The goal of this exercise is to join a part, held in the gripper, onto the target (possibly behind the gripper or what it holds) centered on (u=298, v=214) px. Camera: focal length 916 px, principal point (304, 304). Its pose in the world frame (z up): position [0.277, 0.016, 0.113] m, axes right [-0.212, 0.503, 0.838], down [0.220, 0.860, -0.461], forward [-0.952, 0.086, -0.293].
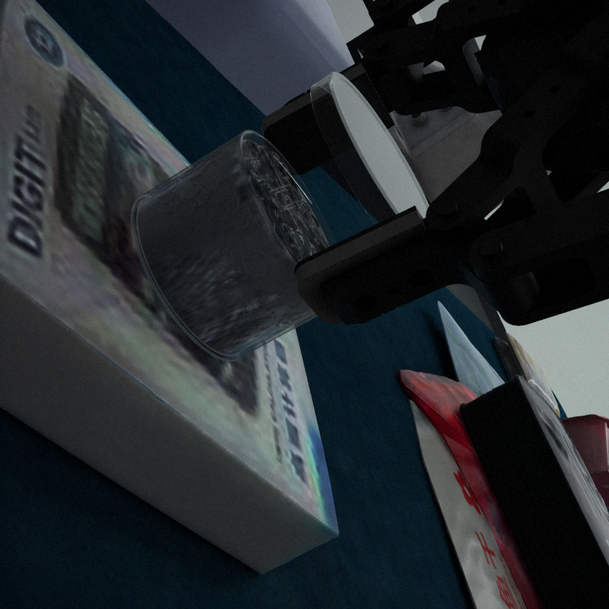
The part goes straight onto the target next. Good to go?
Yes. It's lined up and straight, so push it straight on.
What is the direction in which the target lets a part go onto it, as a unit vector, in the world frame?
[0.00, 0.00, -1.00]
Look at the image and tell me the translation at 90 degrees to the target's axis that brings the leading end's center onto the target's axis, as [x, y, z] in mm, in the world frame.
[0.3, -0.1, 0.0]
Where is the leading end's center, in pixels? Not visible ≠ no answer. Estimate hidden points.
(368, 174)
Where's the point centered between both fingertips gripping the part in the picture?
(297, 215)
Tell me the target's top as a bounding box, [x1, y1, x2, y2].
[241, 129, 350, 301]
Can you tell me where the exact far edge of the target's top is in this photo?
(318, 203)
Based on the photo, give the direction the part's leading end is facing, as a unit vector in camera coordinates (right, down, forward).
[-0.82, 0.47, 0.32]
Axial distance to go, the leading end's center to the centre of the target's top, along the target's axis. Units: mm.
24 mm
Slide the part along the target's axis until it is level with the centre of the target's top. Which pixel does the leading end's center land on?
(299, 214)
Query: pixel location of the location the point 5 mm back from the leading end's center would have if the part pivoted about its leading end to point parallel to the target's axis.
(383, 165)
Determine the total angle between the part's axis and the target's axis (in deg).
2°
